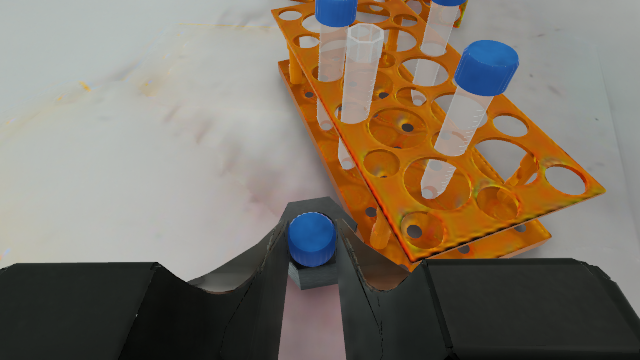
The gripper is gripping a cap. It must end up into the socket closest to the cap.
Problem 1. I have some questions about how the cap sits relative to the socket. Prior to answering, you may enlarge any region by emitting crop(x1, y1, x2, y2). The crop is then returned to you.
crop(220, 160, 380, 320)
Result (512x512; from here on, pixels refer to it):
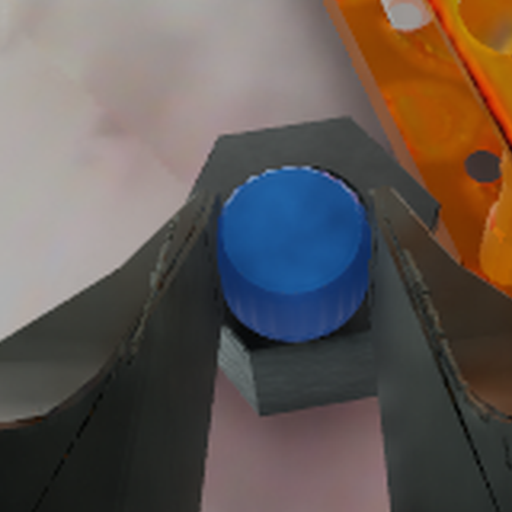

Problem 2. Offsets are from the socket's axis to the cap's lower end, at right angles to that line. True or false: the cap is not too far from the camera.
True

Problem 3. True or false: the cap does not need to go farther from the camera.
False

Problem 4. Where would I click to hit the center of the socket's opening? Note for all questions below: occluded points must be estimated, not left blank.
(302, 225)

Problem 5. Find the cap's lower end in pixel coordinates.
(294, 269)

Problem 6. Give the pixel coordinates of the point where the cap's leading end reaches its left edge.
(219, 274)

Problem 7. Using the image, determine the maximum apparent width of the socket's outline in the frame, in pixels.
137 px

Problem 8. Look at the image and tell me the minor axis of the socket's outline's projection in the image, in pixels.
122 px

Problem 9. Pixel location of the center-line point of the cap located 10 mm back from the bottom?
(292, 237)

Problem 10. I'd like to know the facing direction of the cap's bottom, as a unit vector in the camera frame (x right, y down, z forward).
[0.01, 0.59, 0.80]

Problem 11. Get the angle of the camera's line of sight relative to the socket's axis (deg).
28°

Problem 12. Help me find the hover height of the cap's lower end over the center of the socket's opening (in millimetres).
14.6 mm

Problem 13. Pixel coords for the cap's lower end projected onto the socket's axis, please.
(300, 179)

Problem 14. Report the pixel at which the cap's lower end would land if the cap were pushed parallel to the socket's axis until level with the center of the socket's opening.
(297, 311)
